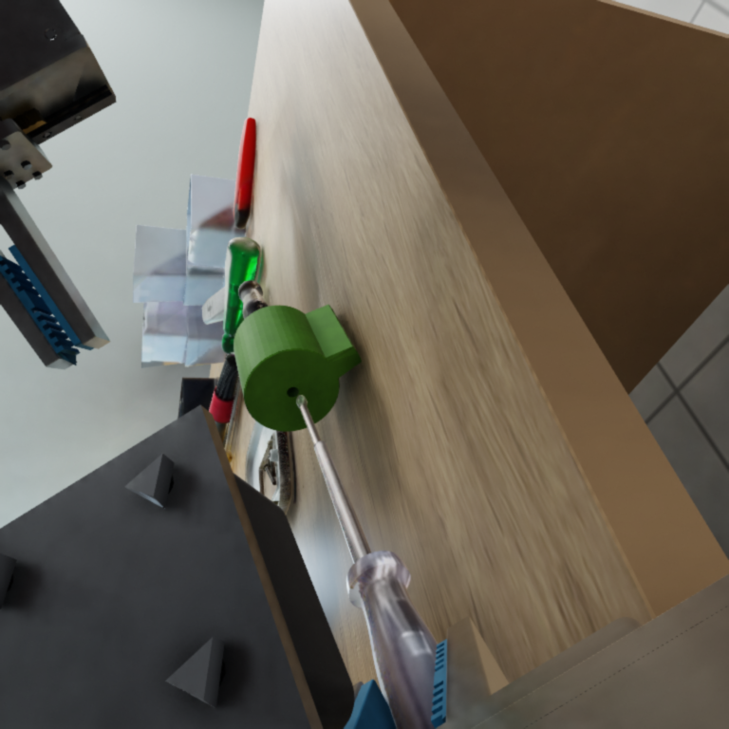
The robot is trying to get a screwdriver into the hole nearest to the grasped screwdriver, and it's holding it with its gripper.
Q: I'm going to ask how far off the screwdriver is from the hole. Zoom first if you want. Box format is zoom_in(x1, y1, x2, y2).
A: zoom_in(230, 350, 330, 450)
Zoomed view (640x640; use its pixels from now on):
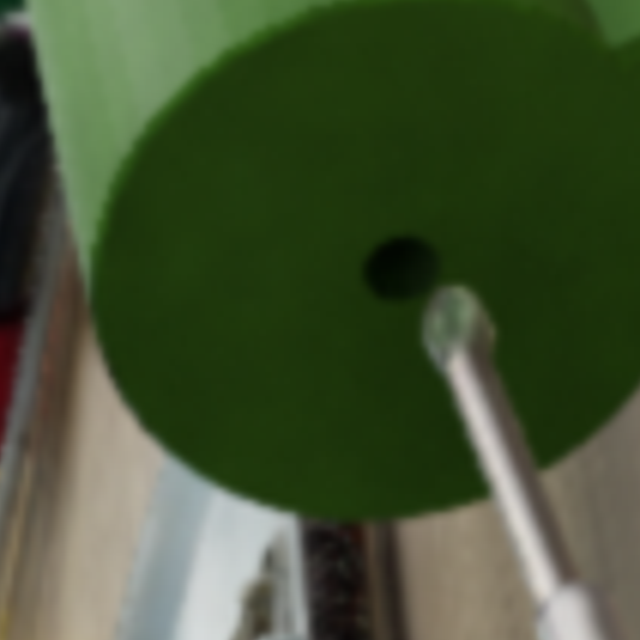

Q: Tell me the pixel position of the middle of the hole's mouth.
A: (402, 269)

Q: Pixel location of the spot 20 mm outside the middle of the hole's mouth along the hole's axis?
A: (459, 437)

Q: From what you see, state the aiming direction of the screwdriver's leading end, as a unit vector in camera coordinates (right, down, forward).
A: [-0.29, -0.48, 0.83]

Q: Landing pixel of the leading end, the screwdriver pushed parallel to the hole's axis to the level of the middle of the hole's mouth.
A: (415, 211)

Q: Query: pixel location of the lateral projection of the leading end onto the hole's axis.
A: (435, 366)

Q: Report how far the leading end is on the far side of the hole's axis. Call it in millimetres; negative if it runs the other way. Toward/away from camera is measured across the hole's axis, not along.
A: -3.9

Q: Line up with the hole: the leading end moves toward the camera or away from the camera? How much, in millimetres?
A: Away, 3.9 mm

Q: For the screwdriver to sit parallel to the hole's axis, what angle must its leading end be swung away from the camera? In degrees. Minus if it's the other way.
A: 1
